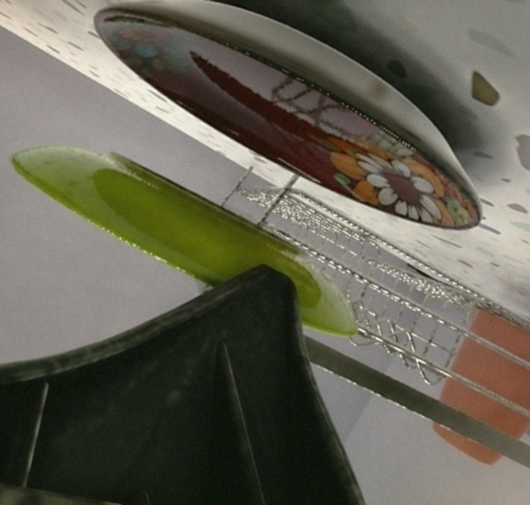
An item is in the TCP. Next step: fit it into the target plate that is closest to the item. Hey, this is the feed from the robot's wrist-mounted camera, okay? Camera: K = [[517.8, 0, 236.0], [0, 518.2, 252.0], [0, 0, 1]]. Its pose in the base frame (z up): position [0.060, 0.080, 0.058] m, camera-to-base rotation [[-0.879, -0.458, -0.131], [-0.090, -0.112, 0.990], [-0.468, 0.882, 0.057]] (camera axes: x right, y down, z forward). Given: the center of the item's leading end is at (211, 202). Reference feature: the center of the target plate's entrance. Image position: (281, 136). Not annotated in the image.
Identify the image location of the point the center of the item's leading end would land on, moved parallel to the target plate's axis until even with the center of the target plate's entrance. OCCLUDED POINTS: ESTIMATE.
(252, 124)
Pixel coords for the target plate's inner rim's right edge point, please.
(448, 227)
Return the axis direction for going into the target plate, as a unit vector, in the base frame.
[0.00, 0.00, -1.00]
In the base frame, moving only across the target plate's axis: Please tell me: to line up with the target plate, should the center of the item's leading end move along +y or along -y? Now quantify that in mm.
8.4 mm -y
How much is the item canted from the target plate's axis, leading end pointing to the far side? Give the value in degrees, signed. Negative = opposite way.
-1
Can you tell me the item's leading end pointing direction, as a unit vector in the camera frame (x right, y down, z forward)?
[0.46, -0.88, -0.08]
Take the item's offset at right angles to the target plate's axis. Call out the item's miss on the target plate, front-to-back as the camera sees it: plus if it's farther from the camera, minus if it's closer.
+7.5 mm
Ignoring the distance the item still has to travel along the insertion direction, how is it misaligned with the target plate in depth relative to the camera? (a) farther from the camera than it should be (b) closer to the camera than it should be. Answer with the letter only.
a
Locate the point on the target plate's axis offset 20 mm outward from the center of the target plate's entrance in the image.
(257, 181)
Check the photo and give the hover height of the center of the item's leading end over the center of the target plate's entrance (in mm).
36.0
